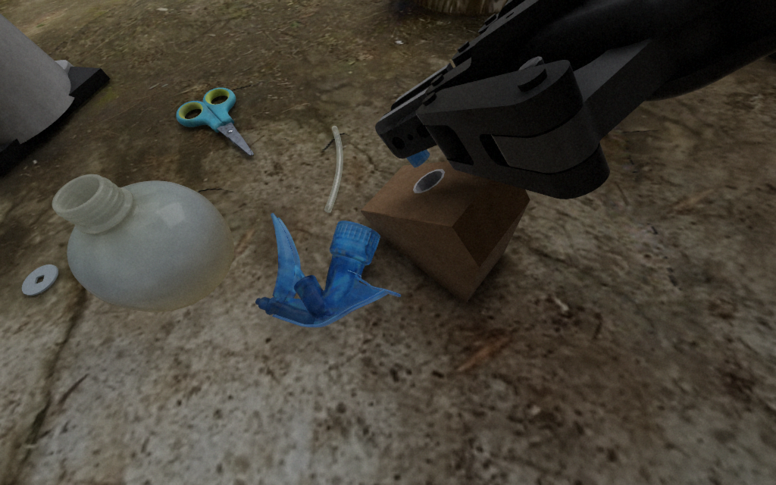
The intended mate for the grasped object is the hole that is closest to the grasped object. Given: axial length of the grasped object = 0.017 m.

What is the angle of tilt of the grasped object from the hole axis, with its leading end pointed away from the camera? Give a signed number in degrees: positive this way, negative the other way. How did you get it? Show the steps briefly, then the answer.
If it were straight, the grasped object would be seen about 70° from end-on
It's seen about 75° from end-on
Its back end leans 75 - 70 = 5° further from the camera, so its leading end points nearer to the camera
=> -5
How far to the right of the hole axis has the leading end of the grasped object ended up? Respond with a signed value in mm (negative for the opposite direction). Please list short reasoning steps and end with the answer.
Leading end at [422, 160], hole at [428, 181]
Gap along the axis ≈ 12.0 mm
Pushed straight in, it lands at [432, 177]
Its miss has a component of 5.5 px to the right
Scale that way ≈ 1.81 px/mm
Offset = 5.5 / 1.81 = 3.0 mm
=> 3.0
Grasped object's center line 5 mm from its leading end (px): [416, 153]
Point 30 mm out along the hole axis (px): [399, 136]
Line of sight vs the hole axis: 66°
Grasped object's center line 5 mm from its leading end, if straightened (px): [417, 153]
